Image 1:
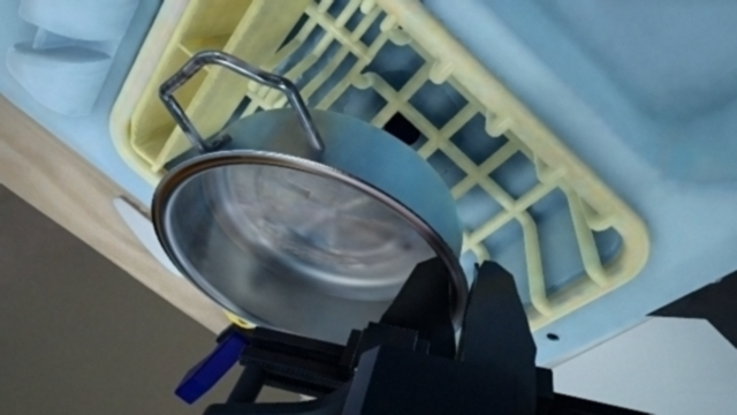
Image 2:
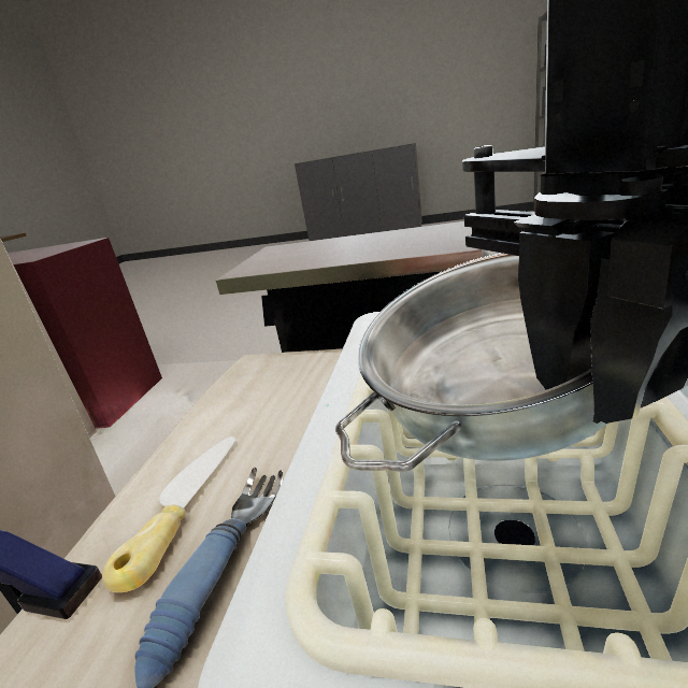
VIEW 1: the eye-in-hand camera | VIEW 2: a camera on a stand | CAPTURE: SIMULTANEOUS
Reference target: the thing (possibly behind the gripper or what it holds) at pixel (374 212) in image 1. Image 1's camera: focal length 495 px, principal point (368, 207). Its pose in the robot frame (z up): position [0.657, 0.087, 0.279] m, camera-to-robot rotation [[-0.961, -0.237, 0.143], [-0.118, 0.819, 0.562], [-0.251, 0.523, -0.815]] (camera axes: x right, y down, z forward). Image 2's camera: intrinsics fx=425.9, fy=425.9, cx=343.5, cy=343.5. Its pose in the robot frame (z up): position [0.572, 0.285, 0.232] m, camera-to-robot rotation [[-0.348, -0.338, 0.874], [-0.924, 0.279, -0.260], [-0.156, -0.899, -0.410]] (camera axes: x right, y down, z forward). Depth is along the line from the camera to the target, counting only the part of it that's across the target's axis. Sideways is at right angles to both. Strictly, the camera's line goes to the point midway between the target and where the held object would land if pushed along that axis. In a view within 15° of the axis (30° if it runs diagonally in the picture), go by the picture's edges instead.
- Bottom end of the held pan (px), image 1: (333, 208)
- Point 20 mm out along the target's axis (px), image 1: (360, 242)
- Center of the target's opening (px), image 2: (500, 437)
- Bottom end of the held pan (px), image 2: (502, 376)
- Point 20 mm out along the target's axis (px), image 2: (500, 392)
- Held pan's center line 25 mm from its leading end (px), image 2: (488, 325)
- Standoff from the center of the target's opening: 18.0 mm
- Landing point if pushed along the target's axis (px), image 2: (502, 414)
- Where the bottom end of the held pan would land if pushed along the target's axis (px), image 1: (348, 183)
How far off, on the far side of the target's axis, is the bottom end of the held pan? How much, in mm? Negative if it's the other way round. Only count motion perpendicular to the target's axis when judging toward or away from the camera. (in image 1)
-6.5
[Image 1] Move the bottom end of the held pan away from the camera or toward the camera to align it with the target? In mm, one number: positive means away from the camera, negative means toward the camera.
6.5
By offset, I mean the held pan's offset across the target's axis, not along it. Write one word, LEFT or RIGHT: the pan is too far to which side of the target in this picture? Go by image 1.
LEFT
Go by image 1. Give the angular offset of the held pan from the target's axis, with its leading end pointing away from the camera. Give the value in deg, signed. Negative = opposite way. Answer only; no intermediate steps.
-14
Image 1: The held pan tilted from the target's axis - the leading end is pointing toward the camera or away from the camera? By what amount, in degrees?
Toward, 14 deg
